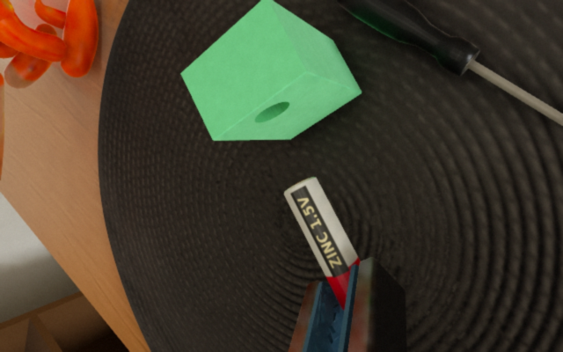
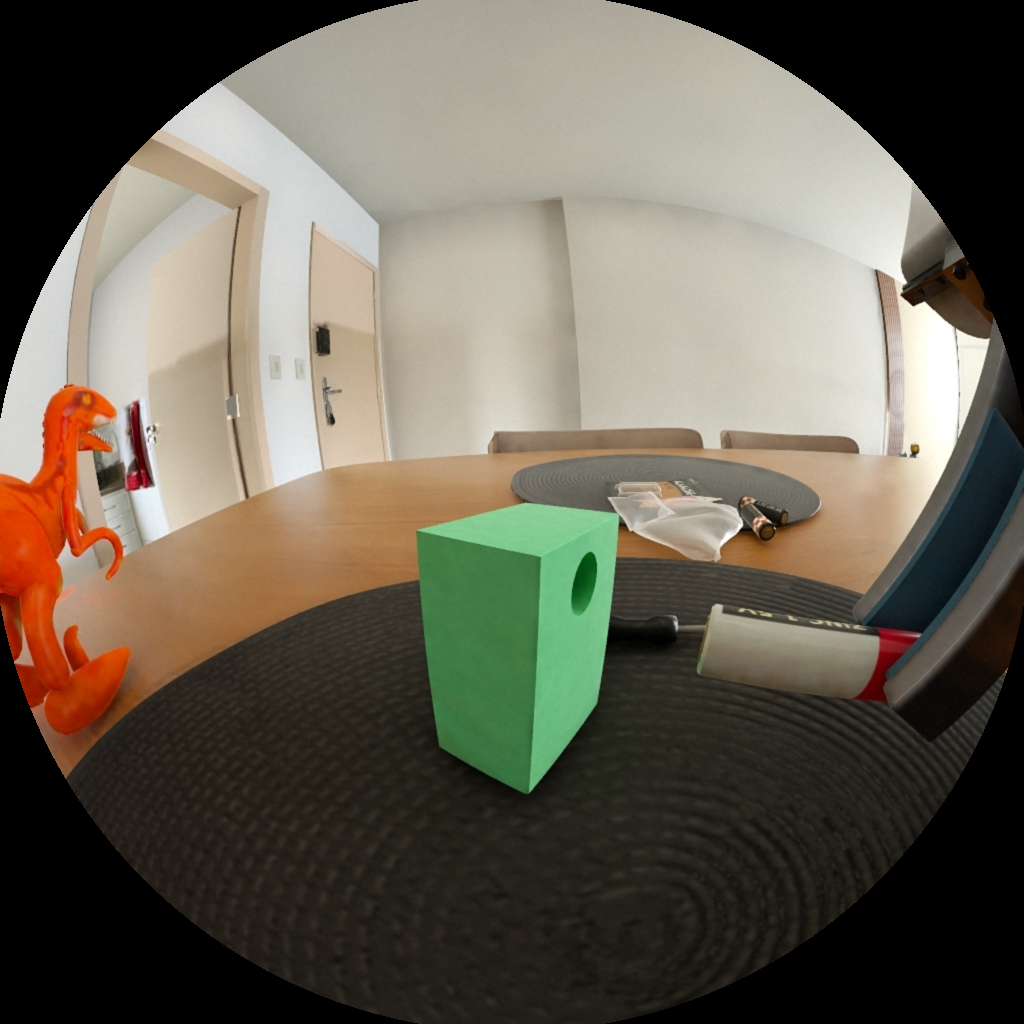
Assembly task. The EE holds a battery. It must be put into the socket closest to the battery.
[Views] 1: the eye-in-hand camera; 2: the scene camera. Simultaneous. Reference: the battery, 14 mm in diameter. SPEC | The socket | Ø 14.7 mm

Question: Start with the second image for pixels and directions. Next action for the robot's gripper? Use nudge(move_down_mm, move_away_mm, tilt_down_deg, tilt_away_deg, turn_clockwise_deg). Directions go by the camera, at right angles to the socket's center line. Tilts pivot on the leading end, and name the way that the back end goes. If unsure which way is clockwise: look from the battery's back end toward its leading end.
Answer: nudge(-6.2, 3.2, 0, 0, 0)
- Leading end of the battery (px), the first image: (298, 183)
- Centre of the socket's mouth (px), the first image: (272, 112)
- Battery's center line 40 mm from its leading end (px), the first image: (348, 278)
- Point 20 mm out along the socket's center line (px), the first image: (295, 158)
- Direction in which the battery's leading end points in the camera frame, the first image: [-0.45, -0.88, 0.14]
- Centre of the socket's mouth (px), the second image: (585, 584)
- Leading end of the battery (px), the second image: (703, 638)
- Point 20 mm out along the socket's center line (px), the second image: (672, 601)
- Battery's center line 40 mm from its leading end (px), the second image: (880, 665)
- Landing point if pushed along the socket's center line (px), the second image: (573, 610)
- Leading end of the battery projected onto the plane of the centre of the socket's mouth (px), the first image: (266, 120)
